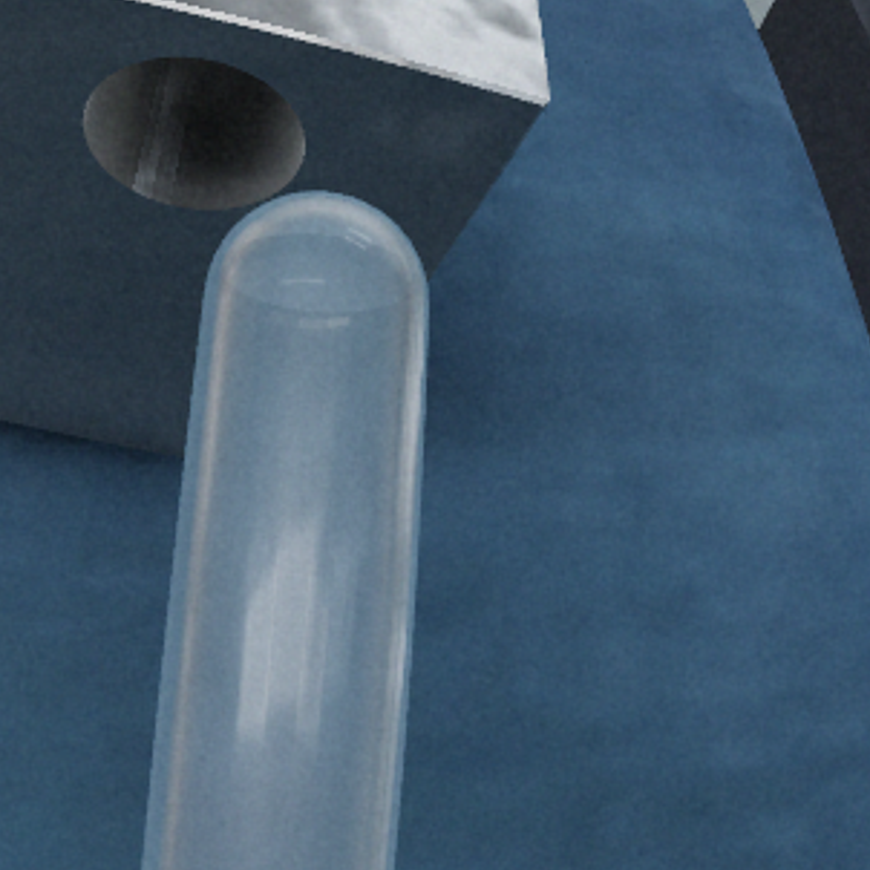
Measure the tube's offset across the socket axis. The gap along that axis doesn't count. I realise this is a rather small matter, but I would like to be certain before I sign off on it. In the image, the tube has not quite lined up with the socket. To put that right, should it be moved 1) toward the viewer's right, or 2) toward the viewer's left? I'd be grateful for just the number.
2

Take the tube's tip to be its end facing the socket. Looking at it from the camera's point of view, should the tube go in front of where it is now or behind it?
front

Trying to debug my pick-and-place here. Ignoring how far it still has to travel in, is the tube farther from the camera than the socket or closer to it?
Farther

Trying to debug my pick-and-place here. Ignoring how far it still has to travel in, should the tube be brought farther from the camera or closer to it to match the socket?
Closer

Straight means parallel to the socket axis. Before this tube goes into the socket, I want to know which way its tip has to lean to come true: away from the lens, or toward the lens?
Away from the lens

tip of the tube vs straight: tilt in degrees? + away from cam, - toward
-12°
